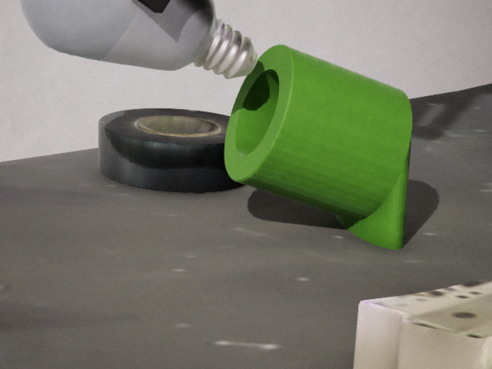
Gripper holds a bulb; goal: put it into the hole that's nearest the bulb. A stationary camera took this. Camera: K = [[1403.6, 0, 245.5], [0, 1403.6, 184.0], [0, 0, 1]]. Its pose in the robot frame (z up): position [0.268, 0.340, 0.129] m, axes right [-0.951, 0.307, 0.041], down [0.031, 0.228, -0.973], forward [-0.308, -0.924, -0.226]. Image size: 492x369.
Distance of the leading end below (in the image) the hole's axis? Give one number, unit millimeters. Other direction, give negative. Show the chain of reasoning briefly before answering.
Leading end at [253, 66], hole at [256, 112]
Gap along the axis ≈ 6.1 mm
Pushed straight in, it lands at [269, 72]
Its miss has a component of 41.9 px toward the top of the picture
Scale that way ≈ 2.9 px/mm
Offset = 41.9 / 2.9 = 14.4 mm
Answer: -14.4

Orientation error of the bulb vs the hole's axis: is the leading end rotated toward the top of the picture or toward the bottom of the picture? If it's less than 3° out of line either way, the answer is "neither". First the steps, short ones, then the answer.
Leading end at [253, 66]
30 mm back along its center line: [179, 26]
If it were straight, that would be at [175, 37]
The difference has a component of 12.0 px toward the top of the picture
At about 2.98 px/mm, that's 12.0 / 2.98 = 4.0 mm
Its rear end leans asin(4.0 / 30) = 8° that way, so its leading end points toward the bottom of the picture
Answer: Down

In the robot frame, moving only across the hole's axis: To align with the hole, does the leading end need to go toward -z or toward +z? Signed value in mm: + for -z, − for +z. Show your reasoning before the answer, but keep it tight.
Move toward the bottom of the picture ≈ 14.4 mm, along [0.33, 0.05, -0.94]
Move further from the camera ≈ -1.7 mm, along [0.02, -1.00, -0.05]
z: 14.4 × -0.94 + -1.7 × -0.05 = -13.5 mm
Answer: 13.5

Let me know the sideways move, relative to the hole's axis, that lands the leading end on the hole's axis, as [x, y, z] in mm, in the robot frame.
[4.8, 2.4, -13.5]

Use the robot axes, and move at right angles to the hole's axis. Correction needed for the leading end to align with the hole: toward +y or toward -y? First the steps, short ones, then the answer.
Move toward the bottom of the picture ≈ 14.4 mm, along [0.33, 0.05, -0.94]
Move further from the camera ≈ -1.7 mm, along [0.02, -1.00, -0.05]
y: 14.4 × 0.05 + -1.7 × -1.0 = 2.4 mm
Answer: +y

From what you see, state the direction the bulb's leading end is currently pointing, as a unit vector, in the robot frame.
[-0.89, 0.02, -0.46]

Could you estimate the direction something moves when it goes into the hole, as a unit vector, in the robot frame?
[-0.94, 0.00, -0.33]

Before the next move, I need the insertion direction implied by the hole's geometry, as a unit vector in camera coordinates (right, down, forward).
[0.88, 0.30, 0.37]

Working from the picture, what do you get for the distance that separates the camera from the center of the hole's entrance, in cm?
48.5 cm

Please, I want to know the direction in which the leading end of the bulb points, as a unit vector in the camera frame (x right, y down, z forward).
[0.83, 0.42, 0.36]

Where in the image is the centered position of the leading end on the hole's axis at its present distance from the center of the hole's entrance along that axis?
[241, 106]
